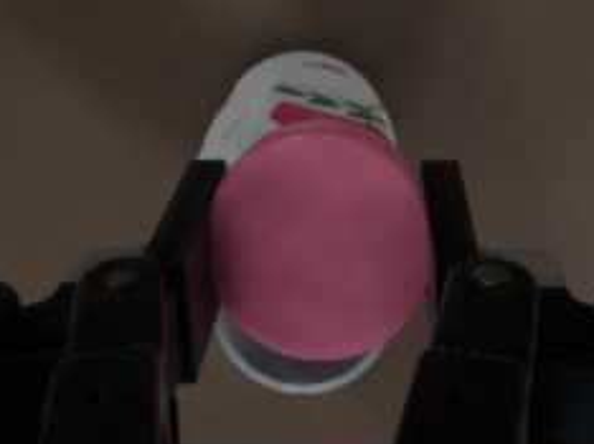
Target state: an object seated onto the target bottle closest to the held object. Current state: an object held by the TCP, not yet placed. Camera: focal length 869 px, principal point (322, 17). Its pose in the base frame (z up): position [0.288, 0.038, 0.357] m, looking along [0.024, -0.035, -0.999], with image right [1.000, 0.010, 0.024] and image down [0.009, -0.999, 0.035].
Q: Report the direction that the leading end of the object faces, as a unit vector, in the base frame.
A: [0.09, -0.03, -1.00]

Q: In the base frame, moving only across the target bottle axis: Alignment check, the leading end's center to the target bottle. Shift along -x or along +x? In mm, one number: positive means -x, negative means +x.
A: 3.2

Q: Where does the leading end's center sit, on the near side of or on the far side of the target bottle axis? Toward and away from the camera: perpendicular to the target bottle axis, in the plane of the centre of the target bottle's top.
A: near side

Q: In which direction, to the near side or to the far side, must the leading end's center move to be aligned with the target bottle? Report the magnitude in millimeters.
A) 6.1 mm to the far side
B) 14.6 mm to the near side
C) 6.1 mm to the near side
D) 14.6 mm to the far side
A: D

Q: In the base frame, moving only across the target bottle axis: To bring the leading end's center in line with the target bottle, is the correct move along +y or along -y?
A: -y

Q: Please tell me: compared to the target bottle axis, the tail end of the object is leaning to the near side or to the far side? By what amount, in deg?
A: 2° to the near side

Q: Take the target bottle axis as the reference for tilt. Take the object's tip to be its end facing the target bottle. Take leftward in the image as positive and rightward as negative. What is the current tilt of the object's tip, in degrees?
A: -5°

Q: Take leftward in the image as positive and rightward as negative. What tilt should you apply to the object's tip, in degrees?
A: 5°

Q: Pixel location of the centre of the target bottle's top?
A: (303, 304)

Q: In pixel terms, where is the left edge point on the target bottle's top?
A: (209, 308)

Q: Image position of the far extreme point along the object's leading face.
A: (326, 339)

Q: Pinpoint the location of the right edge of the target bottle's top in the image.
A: (397, 299)

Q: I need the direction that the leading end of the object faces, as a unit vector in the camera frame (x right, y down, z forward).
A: [0.06, -0.01, 1.00]

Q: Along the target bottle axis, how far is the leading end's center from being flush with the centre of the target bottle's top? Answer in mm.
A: 2.4 mm

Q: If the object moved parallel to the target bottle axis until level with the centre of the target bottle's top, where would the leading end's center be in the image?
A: (322, 225)

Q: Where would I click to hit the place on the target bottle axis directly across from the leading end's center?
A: (304, 308)
